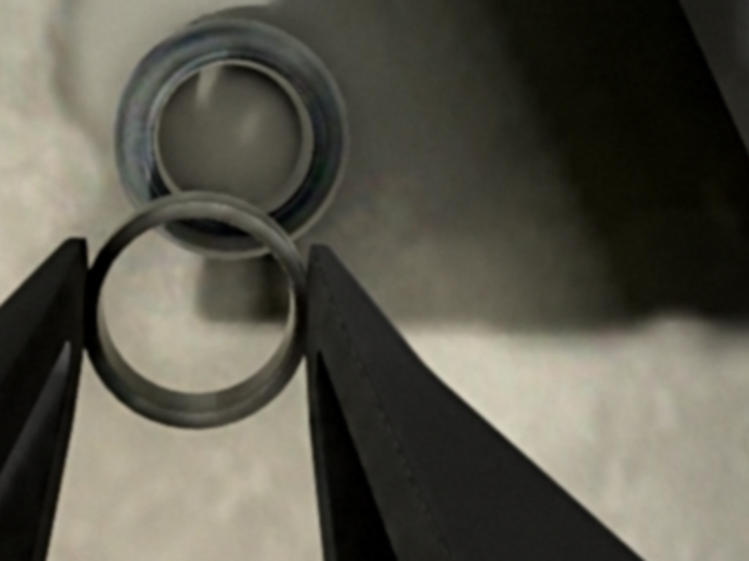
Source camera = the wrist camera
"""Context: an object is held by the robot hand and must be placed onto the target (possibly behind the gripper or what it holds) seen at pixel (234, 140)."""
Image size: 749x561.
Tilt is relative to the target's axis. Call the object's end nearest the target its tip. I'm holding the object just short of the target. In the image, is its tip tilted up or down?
Up
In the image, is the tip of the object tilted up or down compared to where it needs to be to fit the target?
up
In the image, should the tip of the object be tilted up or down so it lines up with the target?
down
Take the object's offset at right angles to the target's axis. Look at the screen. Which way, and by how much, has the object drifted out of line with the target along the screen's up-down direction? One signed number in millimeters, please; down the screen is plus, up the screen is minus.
+24 mm
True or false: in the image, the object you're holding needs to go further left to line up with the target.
False
